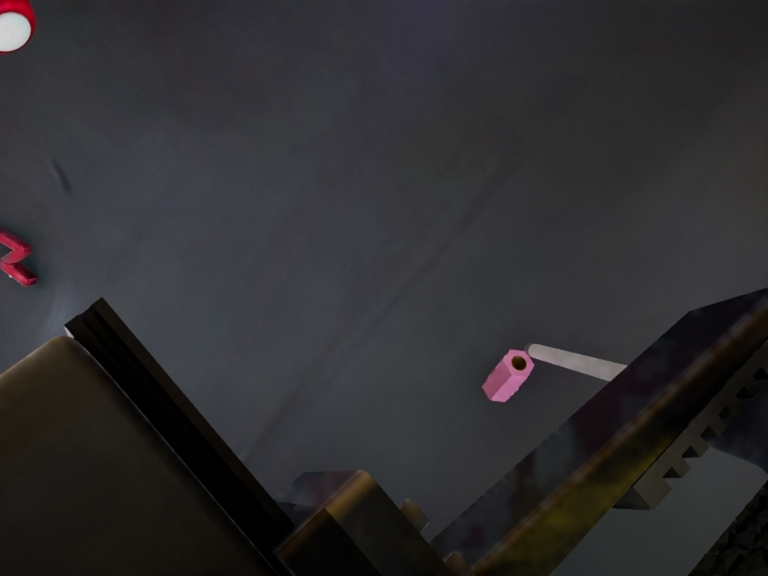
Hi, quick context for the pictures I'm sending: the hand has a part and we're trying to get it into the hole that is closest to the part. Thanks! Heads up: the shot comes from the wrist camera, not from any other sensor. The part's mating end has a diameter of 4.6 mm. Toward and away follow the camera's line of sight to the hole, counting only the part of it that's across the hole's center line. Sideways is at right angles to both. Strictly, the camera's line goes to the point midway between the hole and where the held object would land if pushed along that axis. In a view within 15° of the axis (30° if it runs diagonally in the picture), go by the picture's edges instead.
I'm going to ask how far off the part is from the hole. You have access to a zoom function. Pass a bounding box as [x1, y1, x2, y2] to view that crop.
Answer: [470, 270, 590, 390]
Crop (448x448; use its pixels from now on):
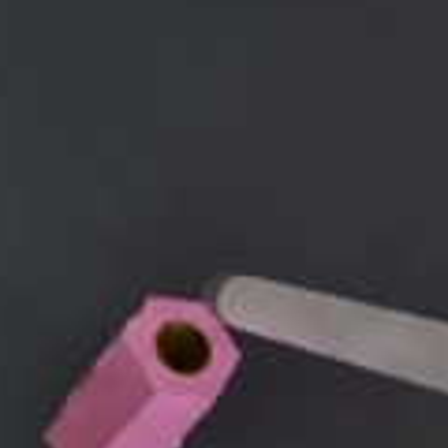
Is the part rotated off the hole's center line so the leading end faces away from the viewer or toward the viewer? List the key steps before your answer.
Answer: Leading end at [209, 292]
50 mm back along its center line: [352, 332]
If it were straight, that would be at [441, 23]
The difference has a component of 239.2 px toward the viewer
At about 10.34 px/mm, that's 239.2 / 10.34 = 23.1 mm
Its back end leans asin(23.1 / 50) = 28° that way, so its leading end points away from the viewer
Final answer: Away
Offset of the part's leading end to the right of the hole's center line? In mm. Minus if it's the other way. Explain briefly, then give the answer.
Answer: Leading end at [209, 292], hole at [183, 348]
Gap along the axis ≈ 11.5 mm
Pushed straight in, it lands at [165, 344]
Its miss has a component of 15.7 px to the left
Scale that way ≈ 10.77 px/mm
Offset = 15.7 / 10.77 = 1.5 mm
Final answer: -1.5
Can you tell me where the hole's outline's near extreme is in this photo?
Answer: [167, 366]
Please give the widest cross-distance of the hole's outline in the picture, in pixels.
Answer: 58 px
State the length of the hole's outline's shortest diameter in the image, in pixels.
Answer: 48 px
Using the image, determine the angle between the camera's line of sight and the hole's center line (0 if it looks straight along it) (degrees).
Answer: 33 degrees
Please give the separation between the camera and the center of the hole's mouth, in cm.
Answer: 31.9 cm
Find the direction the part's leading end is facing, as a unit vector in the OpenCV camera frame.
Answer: [-0.06, 0.01, 1.00]
